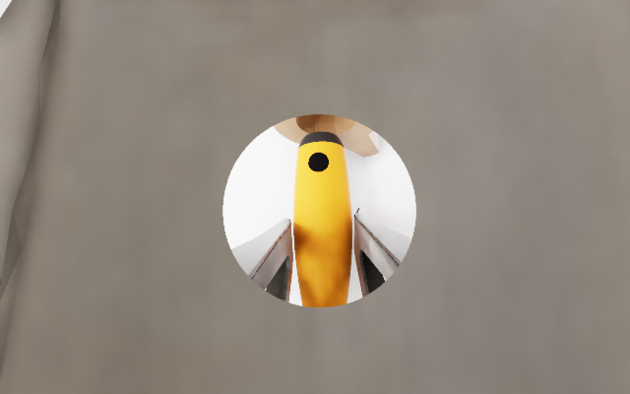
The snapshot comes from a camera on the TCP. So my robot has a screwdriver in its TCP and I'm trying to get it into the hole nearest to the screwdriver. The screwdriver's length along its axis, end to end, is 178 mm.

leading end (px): [320, 139]
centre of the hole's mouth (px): [326, 119]
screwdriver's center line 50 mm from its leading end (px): [323, 246]
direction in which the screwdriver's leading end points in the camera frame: [-0.02, -0.97, 0.23]
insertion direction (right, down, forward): [-0.02, -0.94, 0.33]
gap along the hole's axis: 0.0040 m
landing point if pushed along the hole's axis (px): [320, 132]

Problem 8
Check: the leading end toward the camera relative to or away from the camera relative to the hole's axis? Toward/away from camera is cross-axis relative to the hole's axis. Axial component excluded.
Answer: away

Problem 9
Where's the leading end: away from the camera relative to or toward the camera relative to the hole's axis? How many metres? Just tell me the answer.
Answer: away, 0.0099 m

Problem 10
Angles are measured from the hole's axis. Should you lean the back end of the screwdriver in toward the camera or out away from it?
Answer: toward

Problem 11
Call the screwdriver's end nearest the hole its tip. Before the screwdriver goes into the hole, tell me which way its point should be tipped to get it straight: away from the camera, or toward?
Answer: Away
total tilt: 6°
